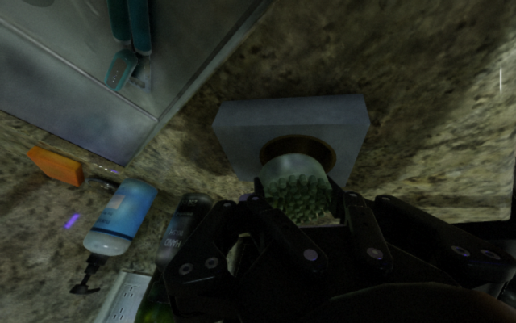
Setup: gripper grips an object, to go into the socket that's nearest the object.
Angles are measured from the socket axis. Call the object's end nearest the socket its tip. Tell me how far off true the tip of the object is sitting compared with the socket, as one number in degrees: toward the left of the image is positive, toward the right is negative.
13°
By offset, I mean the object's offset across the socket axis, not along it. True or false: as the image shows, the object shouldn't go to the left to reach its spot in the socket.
True
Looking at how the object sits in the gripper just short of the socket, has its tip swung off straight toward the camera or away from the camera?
Its tip has swung 11° away from the camera.
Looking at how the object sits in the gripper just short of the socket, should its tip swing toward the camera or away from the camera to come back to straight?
Its tip should swing 11° toward the camera.
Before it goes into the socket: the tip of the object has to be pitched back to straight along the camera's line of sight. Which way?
Toward the lens
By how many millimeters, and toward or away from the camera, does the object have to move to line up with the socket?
14 mm toward the camera.
